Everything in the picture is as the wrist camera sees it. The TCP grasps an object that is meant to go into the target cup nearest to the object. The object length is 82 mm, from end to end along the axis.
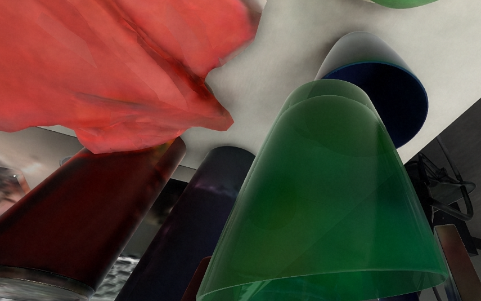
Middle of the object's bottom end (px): (328, 112)
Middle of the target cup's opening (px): (366, 116)
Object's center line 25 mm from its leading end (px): (329, 148)
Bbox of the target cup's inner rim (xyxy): [307, 63, 426, 154]
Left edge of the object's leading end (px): (284, 115)
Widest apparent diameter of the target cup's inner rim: 119 px
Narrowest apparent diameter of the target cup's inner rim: 91 px
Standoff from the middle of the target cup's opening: 8 mm
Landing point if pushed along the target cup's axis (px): (329, 103)
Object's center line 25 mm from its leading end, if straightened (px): (326, 144)

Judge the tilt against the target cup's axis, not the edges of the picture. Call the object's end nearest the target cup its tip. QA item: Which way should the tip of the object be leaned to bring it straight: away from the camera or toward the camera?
The tip should be leaned 7.1° away from the camera.

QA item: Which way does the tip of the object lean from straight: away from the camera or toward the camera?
The tip leans 7.1° toward the camera.

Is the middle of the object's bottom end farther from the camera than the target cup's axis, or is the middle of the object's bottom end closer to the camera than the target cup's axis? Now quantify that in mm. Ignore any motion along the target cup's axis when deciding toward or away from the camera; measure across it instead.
11 mm closer

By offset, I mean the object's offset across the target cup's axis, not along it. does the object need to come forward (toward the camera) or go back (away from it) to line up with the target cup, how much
back, 11 mm
